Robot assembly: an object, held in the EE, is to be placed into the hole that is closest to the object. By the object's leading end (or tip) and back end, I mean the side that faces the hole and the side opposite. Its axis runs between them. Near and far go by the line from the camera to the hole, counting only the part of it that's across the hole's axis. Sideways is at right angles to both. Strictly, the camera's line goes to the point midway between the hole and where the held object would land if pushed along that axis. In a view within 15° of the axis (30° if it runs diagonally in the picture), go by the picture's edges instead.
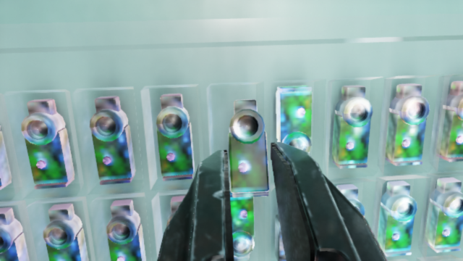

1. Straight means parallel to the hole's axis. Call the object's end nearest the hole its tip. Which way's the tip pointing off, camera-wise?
Away from the camera.

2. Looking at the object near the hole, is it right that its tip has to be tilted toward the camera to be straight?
Yes

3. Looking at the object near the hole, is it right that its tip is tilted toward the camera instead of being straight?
No

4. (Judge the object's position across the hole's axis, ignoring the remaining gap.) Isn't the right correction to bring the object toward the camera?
Yes

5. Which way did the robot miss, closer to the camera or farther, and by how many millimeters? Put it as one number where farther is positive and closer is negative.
+2.8 mm

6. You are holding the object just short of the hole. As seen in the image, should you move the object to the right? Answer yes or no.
No

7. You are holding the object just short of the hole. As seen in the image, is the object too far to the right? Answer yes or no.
Yes

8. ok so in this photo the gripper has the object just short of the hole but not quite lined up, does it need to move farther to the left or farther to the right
farther to the left
